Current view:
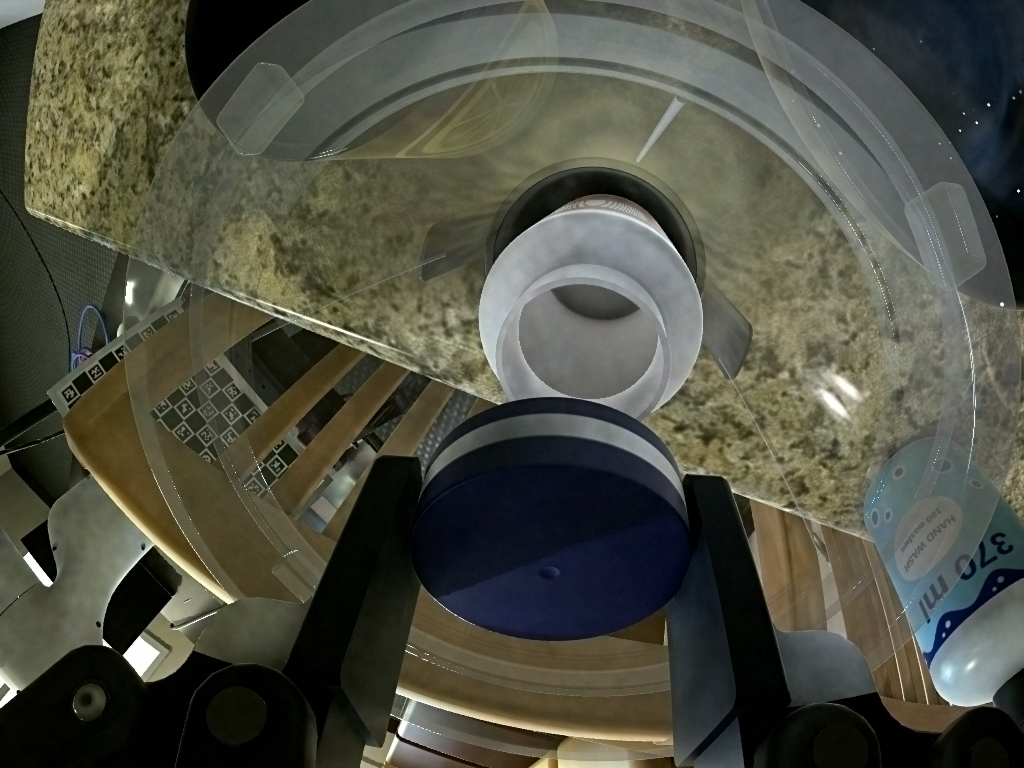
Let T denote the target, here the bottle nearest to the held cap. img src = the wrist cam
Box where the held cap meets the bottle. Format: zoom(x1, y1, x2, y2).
zoom(310, 200, 810, 700)
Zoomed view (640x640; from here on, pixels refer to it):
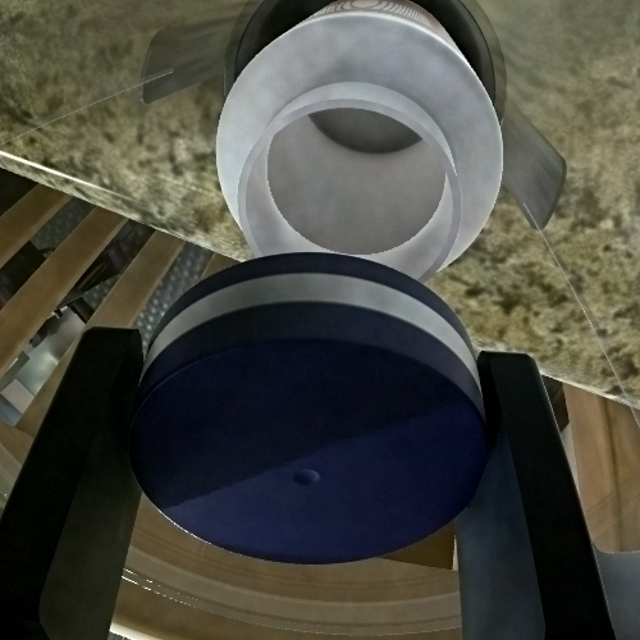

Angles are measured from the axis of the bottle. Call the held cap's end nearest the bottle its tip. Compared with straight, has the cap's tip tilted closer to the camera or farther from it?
Closer to the camera.

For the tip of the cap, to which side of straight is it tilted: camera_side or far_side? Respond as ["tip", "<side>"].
["tip", "camera_side"]

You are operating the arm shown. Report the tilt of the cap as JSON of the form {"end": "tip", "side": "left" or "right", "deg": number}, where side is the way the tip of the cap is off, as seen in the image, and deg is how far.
{"end": "tip", "side": "left", "deg": 7}

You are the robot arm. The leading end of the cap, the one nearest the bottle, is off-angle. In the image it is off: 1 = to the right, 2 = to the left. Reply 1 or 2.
2

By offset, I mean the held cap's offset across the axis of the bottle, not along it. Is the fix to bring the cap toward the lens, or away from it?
Toward the lens, 14.8 mm.

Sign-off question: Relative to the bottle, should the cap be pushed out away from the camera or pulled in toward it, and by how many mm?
In toward the camera, 14.8 mm

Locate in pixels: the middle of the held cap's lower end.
(310, 390)

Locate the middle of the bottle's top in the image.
(347, 210)

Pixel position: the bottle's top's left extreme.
(237, 187)

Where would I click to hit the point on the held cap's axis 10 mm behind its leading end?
(307, 453)

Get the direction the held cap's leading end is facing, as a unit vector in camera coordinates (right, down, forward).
[0.09, -0.50, 0.86]

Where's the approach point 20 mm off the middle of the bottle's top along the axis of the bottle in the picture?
(332, 280)

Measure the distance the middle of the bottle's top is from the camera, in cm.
8.6 cm

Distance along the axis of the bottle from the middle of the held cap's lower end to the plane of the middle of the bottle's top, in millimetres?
21.5 mm

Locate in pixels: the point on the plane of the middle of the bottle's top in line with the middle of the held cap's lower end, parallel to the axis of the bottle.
(331, 299)

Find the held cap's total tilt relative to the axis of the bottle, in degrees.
8°
